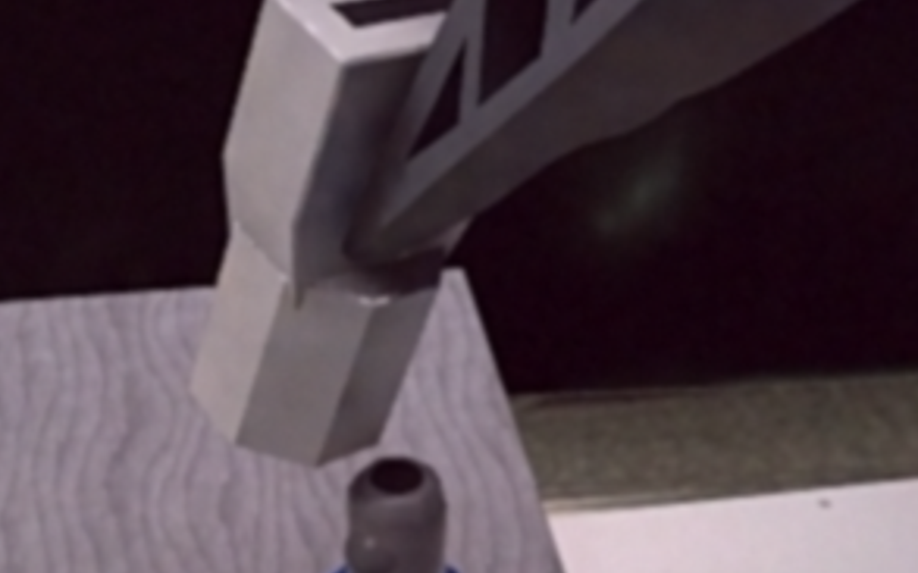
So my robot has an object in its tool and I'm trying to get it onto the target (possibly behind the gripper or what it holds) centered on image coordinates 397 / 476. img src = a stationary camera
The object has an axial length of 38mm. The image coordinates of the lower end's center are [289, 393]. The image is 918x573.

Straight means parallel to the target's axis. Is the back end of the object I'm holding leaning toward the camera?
Yes.
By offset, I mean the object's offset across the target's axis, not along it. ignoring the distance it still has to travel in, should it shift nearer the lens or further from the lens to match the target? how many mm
nearer the lens, 4 mm
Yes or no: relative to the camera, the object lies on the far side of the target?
Yes
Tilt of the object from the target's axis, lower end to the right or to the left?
left
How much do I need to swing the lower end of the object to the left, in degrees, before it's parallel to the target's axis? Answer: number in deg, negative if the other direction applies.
-15
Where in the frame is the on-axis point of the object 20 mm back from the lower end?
[352, 205]
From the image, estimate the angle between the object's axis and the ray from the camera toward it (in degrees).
48
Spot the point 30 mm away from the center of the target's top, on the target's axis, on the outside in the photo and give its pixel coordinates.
[401, 155]
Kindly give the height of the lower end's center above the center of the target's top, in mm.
6
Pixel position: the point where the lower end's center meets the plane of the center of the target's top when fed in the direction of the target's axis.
[291, 446]
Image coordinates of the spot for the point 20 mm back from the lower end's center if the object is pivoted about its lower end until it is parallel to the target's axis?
[283, 180]
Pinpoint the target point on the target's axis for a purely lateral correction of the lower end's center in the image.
[398, 423]
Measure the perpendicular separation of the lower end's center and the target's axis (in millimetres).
10
